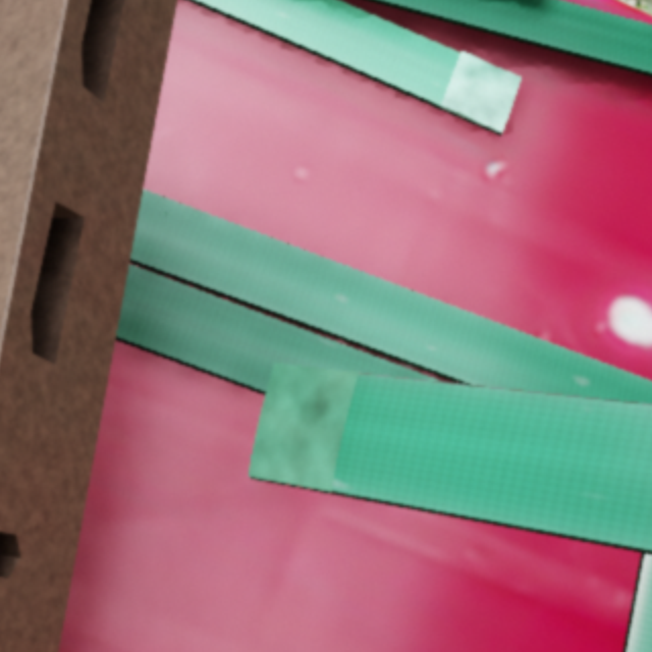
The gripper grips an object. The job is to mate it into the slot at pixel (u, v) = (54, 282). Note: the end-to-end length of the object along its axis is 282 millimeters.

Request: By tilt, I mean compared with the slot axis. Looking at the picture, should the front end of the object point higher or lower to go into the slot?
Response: lower

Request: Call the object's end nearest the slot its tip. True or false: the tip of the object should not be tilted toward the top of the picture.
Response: True

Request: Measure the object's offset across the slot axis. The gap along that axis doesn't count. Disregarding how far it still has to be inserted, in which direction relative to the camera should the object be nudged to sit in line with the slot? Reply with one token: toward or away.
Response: toward

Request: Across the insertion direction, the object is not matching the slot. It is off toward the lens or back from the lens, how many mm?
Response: Back from the lens, 9.7 mm.

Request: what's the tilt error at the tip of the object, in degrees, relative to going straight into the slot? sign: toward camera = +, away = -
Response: -9°

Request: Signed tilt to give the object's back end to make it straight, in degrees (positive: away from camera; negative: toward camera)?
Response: +9°

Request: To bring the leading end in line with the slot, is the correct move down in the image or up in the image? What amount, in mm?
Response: 16.9 mm up

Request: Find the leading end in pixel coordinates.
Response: (262, 420)

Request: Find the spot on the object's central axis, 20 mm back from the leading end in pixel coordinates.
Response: (385, 438)

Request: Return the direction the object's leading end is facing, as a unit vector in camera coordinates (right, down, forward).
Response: [-0.79, -0.17, 0.59]

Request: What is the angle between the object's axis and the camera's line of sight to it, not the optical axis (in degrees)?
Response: 50

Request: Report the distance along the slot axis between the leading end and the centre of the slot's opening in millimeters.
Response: 27.3 mm

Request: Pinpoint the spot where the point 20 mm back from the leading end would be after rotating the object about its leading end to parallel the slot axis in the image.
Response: (399, 430)

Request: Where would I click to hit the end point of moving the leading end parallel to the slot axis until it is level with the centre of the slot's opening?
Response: (100, 408)
